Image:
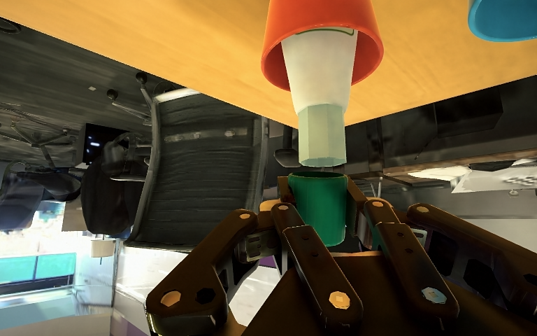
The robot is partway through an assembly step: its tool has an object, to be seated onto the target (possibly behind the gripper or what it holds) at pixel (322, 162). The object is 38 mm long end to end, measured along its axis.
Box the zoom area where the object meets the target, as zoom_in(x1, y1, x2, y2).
zoom_in(260, 130, 380, 250)
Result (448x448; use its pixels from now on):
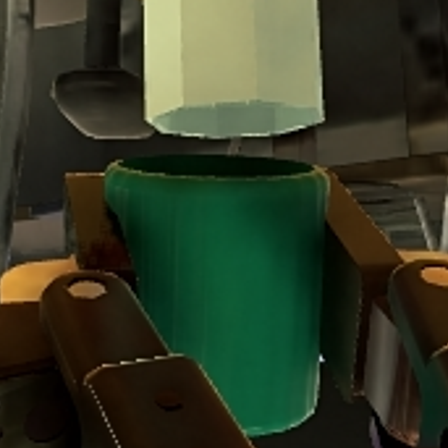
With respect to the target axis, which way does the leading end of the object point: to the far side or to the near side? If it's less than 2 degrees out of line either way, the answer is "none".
Near side
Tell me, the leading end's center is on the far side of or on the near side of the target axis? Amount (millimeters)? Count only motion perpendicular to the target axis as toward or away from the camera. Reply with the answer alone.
6.0 mm to the near side
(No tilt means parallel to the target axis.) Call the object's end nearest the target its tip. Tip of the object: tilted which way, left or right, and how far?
3° to the right
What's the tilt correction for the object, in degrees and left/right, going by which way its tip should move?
3° left
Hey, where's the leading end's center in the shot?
(214, 164)
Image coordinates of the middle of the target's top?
(234, 121)
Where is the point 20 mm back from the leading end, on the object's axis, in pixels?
(212, 289)
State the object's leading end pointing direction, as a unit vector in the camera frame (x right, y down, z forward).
[0.00, -1.00, -0.10]
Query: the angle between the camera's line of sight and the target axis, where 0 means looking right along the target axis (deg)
78
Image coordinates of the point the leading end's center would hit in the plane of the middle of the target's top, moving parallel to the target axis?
(212, 114)
